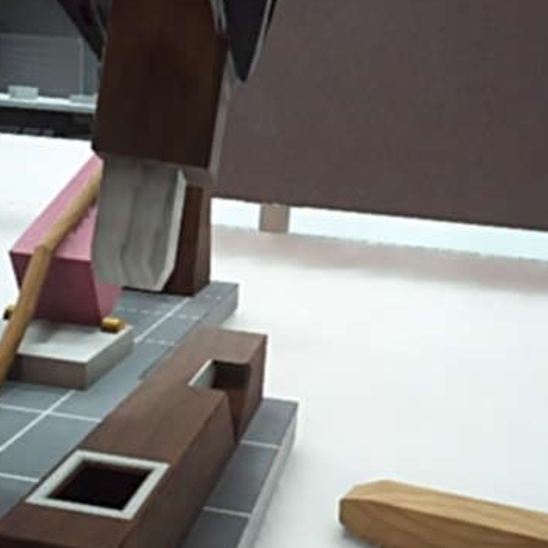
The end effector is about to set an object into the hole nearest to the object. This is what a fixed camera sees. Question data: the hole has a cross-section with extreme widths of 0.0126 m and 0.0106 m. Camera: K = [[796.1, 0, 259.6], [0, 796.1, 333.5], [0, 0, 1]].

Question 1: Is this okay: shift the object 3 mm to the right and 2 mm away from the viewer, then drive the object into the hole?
No. That move goes the wrong way. Tilt the object's top 7° to the left and 13° toward the viewer, pivoting on its lower end. Roll it 11° clockwise, as seen from its top. Move the object 3 mm to the left and 2 mm away from the viewer. Then push it straight in.

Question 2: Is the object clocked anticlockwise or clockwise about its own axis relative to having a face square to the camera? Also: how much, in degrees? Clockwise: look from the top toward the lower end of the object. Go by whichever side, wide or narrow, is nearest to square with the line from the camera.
Clockwise, 8°

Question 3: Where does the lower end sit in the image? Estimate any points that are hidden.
(130, 286)

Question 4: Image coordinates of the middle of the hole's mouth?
(101, 482)

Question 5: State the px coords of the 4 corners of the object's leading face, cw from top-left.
(91, 281), (105, 282), (164, 291), (156, 291)

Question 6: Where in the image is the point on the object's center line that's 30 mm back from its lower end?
(161, 67)

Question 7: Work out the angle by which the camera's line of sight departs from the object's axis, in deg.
89°

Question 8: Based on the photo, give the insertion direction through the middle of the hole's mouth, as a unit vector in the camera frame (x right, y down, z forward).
[-0.07, 0.96, 0.28]

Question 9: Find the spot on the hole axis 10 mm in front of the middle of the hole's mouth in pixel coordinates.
(102, 420)

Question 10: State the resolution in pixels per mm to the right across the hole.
6.8

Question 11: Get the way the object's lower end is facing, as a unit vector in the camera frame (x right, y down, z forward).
[-0.15, 0.99, 0.05]

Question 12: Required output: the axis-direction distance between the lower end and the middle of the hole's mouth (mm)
31 mm

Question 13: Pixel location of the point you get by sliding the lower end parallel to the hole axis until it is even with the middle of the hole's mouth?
(124, 487)

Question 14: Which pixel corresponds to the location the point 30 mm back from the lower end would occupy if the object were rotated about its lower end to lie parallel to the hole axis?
(136, 55)

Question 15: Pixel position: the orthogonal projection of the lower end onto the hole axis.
(105, 282)
